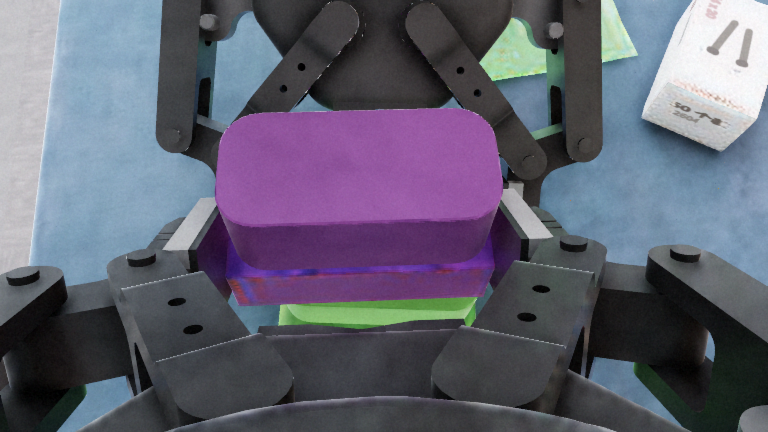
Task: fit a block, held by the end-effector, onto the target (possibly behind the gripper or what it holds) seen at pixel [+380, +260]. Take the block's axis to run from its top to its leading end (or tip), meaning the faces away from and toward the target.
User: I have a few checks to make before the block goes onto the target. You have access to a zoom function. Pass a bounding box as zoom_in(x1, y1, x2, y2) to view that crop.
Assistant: zoom_in(160, 10, 570, 420)
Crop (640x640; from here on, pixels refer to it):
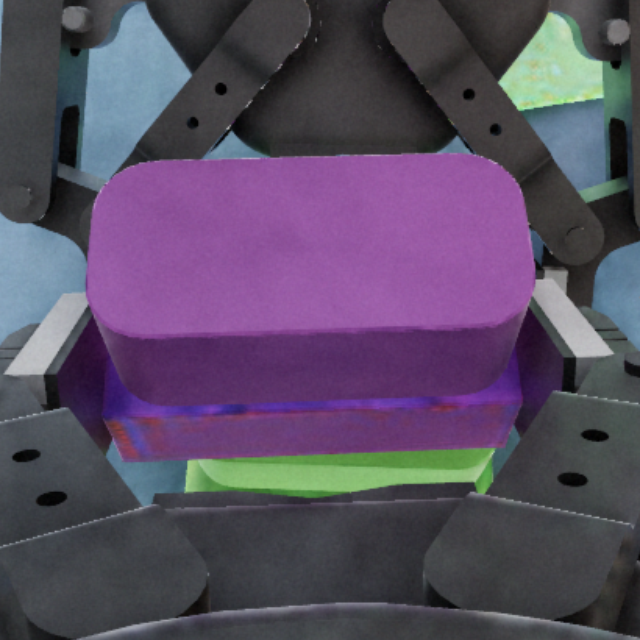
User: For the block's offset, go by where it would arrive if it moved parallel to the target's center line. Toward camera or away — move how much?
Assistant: 2.3 mm away from the camera.
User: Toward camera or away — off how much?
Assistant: 2.3 mm toward the camera.
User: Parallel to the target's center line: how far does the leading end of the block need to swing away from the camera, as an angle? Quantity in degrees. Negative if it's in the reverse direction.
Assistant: 6
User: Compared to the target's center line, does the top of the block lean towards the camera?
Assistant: no
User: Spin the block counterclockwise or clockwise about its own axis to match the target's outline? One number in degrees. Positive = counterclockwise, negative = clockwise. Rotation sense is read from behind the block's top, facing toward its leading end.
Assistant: -4
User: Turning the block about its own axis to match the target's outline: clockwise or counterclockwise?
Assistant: clockwise
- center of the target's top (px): (344, 391)
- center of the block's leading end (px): (313, 370)
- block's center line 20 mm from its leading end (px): (311, 315)
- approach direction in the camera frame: [-0.02, 0.39, 0.92]
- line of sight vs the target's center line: 19°
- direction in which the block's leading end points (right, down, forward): [-0.02, 0.48, 0.88]
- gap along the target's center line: 18.2 mm
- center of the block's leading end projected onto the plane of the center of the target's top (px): (314, 403)
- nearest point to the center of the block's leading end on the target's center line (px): (345, 358)
